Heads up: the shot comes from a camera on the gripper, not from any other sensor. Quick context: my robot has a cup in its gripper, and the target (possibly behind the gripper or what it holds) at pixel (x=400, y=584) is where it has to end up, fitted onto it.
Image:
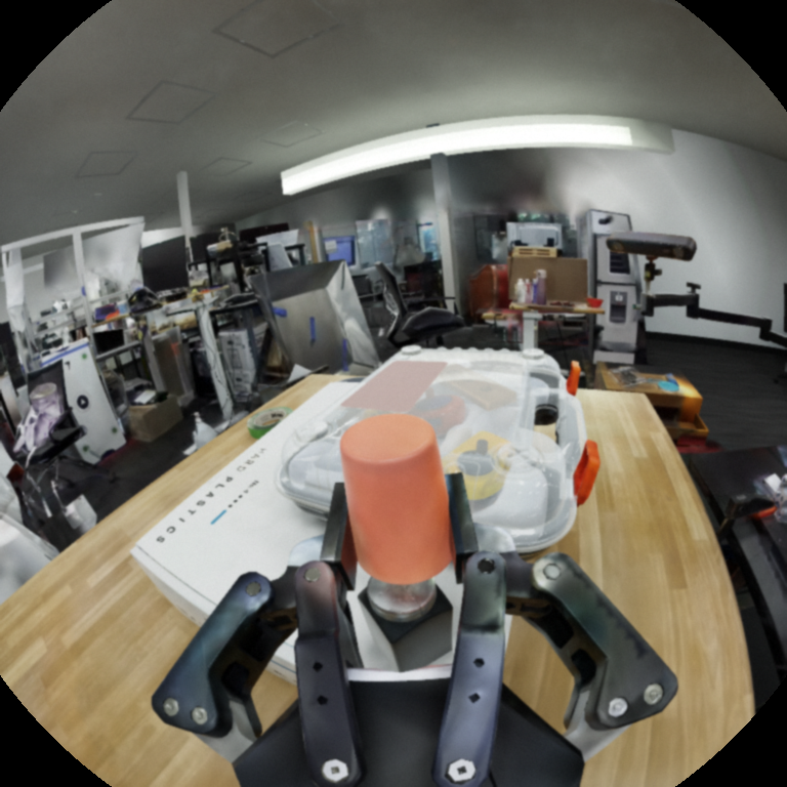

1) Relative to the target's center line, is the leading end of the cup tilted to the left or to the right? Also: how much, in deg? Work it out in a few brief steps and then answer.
Leading end at (405, 544)
50 mm back along its center line: (387, 439)
If it were straight, that would be at (391, 439)
The difference has a component of 3.6 px to the left
At about 3.2 px/mm, that's 3.6 / 3.2 = 1.1 mm
Its back end leans asin(1.1 / 50) = 1° that way, so its leading end points to the right
Answer: 1° right
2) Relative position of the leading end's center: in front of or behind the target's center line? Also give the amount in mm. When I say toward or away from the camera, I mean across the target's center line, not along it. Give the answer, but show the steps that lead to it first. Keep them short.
Leading end at (405, 544), target at (400, 584)
Gap along the axis ≈ 23.9 mm
Pushed straight on, it lands at (409, 577)
Its miss has a component of 4.7 px away from the viewer
Scale that way ≈ 1.77 px/mm
Offset = 4.7 / 1.77 = 2.7 mm
Answer: 2.7 mm behind
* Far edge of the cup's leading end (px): (399, 511)
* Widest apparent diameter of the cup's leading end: 102 px
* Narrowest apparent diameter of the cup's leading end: 74 px
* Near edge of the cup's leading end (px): (412, 585)
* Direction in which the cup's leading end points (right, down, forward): [0.13, 0.91, 0.39]
